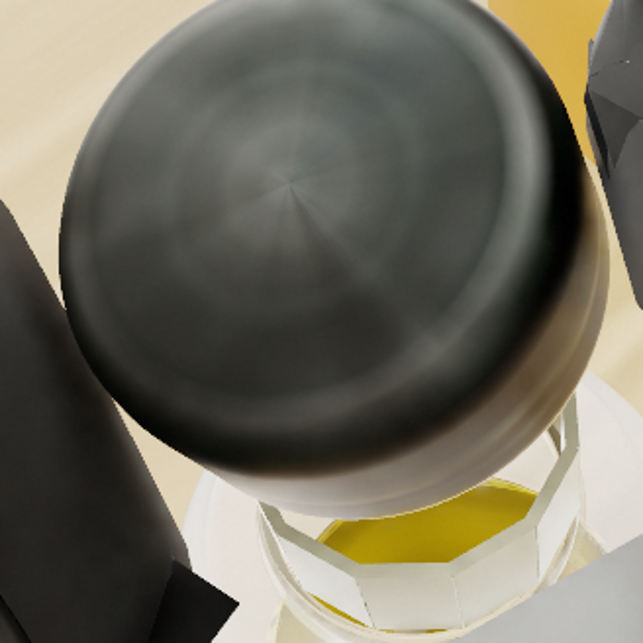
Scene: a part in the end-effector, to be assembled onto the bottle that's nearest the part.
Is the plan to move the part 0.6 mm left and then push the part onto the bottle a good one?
No. That move goes the wrong way. Tilt the part's rear end 11° right and 8° farther from the camera, pivoting on its leading end. Move the part 0.6 mm right. Then slide it straight on.
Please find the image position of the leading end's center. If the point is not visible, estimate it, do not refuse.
[367, 278]
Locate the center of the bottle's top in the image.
[404, 411]
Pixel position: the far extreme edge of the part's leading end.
[315, 82]
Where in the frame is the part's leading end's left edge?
[148, 348]
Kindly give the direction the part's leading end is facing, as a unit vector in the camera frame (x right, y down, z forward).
[0.31, 0.39, 0.87]
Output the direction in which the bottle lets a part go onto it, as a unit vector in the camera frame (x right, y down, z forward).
[0.14, 0.56, 0.82]
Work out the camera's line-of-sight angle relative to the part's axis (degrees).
27°
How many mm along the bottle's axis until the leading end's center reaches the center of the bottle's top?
26.1 mm
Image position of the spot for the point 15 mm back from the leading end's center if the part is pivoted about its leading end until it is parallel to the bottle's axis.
[342, 175]
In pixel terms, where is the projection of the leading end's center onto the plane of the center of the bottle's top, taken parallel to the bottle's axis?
[398, 413]
